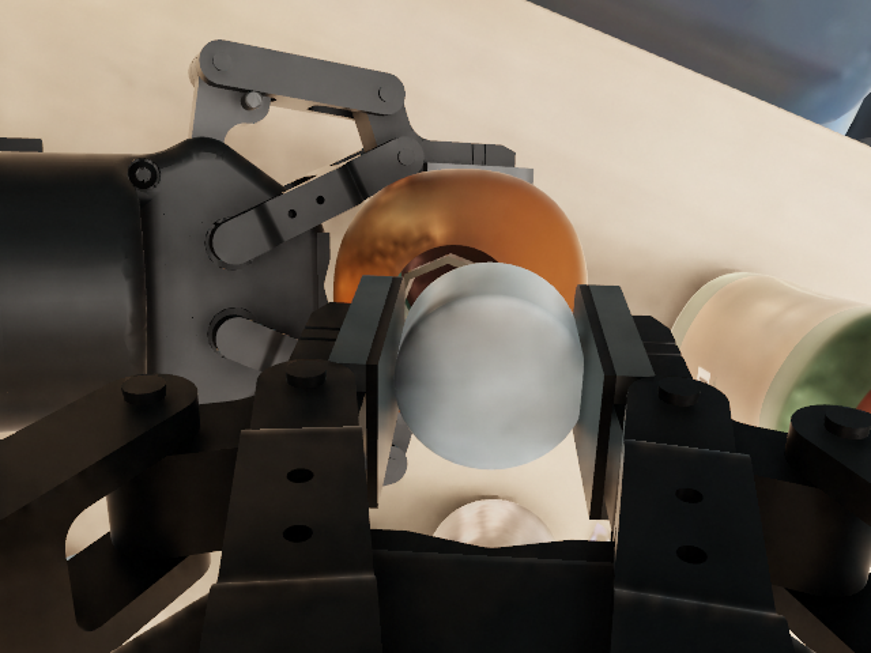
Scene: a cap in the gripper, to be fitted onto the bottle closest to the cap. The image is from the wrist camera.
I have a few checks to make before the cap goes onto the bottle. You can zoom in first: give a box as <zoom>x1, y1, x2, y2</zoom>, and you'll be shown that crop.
<zoom>350, 150, 690, 490</zoom>
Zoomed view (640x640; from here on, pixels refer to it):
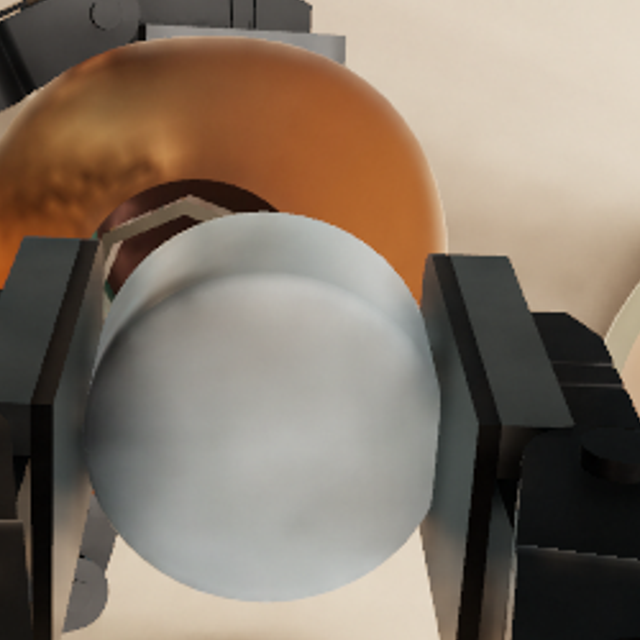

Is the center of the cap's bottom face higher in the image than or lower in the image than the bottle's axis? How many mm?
Lower, 1.3 mm

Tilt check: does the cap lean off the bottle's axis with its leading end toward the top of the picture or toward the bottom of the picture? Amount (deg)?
Up, 15.7°

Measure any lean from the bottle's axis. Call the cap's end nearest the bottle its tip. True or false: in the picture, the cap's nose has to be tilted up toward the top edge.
False

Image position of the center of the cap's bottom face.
(263,365)

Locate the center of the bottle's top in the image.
(185,315)

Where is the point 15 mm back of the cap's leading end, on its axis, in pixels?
(263,437)

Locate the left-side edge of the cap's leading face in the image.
(98,364)

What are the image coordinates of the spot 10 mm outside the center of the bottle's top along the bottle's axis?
(180,325)

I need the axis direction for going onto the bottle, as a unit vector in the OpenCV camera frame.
[0.06, -0.11, 0.99]

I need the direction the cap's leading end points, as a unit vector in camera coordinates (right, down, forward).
[0.05, -0.38, 0.92]

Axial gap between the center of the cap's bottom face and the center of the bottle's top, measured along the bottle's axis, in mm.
Can't tell exactly from nearly end-on: about 24 to 44 mm. A look from the side would settle it.

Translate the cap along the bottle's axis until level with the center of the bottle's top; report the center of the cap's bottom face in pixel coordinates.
(264,328)
